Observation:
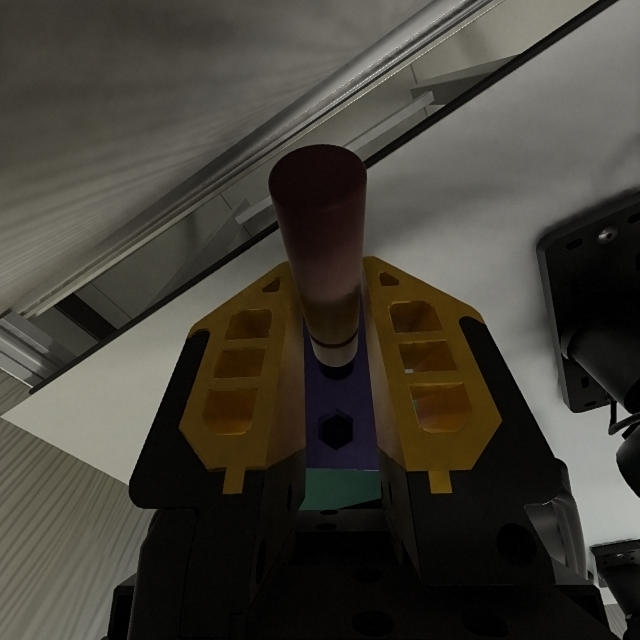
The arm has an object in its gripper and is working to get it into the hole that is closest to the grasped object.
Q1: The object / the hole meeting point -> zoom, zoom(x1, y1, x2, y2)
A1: zoom(270, 270, 430, 430)
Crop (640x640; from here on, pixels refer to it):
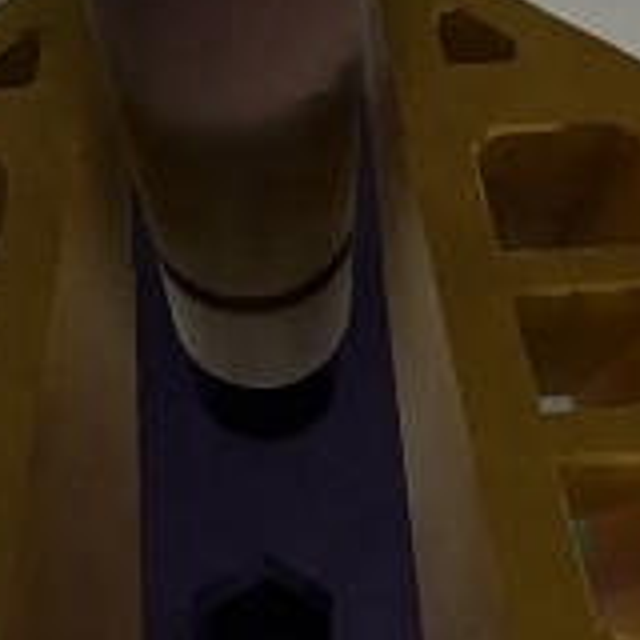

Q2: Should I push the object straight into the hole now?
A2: No. Swing the object's tail end 3.9 degrees toward the viewer, pivoting on its leading end. Move the object 2.3 mm away from the viewer. Then push it straight in.
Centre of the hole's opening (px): (264, 365)
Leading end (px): (261, 307)
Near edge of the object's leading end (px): (268, 390)
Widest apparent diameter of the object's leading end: 174 px
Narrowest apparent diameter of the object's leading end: 160 px
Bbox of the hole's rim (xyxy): [190, 295, 339, 439]
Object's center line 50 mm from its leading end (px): (234, 55)
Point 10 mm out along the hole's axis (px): (262, 344)
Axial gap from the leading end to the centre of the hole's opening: 31.6 mm
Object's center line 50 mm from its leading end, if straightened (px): (243, 93)
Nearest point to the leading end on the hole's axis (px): (257, 288)
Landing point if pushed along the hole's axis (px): (267, 382)
